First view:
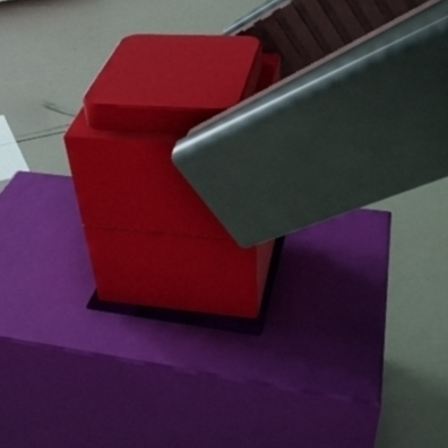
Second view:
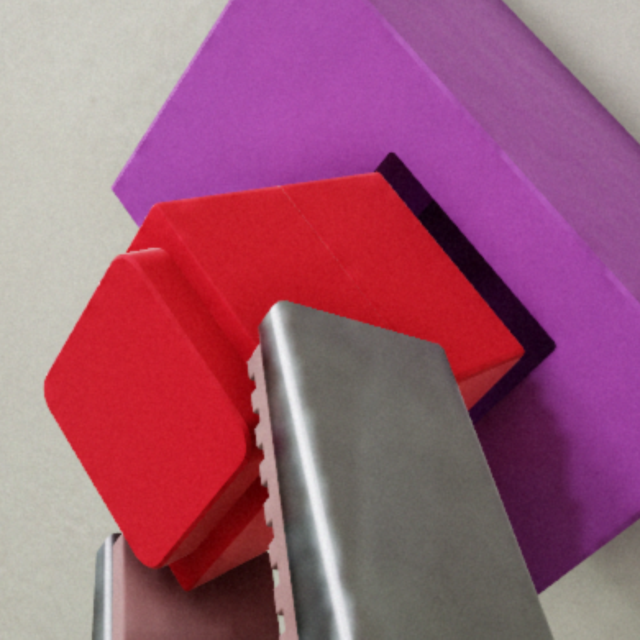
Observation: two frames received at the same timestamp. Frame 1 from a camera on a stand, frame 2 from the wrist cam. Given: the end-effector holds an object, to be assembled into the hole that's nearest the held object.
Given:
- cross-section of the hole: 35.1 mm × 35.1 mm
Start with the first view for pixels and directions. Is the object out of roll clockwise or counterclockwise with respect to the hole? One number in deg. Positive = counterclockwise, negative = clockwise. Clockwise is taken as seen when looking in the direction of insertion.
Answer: 1

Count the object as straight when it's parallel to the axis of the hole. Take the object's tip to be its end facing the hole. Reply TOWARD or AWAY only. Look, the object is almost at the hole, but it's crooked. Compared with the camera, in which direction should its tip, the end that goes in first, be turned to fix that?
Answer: TOWARD

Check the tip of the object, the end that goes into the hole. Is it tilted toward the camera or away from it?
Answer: Away from it

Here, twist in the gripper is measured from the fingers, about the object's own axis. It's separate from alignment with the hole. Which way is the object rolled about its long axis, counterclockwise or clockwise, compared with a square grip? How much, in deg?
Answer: Clockwise, 1°

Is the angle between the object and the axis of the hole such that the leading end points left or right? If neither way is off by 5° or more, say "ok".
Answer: ok

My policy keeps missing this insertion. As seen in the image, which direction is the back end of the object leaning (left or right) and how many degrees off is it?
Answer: Left, 3 degrees
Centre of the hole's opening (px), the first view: x=192, y=266
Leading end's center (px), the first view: x=193, y=255
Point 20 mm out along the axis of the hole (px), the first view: x=189, y=186
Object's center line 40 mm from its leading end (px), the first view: x=176, y=84
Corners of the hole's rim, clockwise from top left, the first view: x=137, y=210, x=287, y=228, x=260, y=336, x=84, y=308
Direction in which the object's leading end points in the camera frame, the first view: [0.10, 0.77, 0.62]
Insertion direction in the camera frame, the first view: [0.05, 0.81, 0.58]
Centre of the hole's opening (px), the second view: x=395, y=326
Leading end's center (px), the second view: x=385, y=332
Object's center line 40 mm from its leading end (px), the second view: x=158, y=407
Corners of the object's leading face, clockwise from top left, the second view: x=378, y=169, x=527, y=351, x=392, y=487, x=269, y=315
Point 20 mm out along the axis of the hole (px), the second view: x=306, y=355
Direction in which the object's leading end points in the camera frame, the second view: [0.64, -0.14, 0.75]
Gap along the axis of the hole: 0.29 cm
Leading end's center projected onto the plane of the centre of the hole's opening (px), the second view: x=397, y=328
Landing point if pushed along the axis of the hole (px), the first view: x=194, y=266
